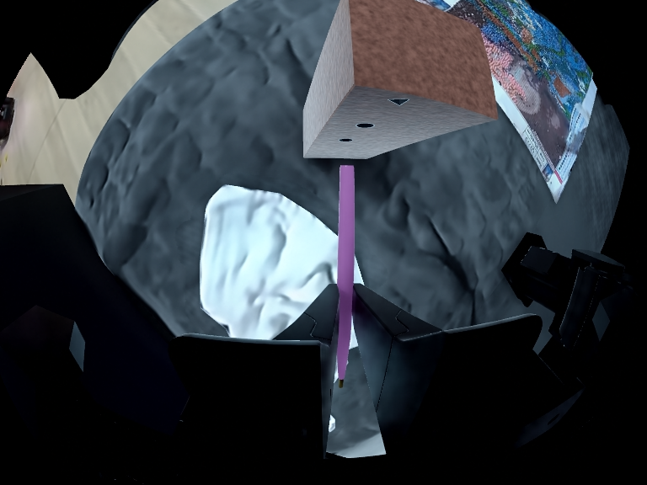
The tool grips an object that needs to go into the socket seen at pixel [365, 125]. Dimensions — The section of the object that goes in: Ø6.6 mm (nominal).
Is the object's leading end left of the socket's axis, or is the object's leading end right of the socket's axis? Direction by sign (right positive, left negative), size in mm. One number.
-7.6
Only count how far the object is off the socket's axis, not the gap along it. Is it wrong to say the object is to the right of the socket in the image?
Yes
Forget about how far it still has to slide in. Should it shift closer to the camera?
No
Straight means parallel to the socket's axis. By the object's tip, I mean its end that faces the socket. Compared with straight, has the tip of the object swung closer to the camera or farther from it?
closer
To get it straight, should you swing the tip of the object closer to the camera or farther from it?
farther
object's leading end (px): (346, 165)
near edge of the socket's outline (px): (365, 123)
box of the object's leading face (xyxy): [339, 165, 354, 165]
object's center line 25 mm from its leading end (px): (346, 228)
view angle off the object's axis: 90°
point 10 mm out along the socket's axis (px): (365, 148)
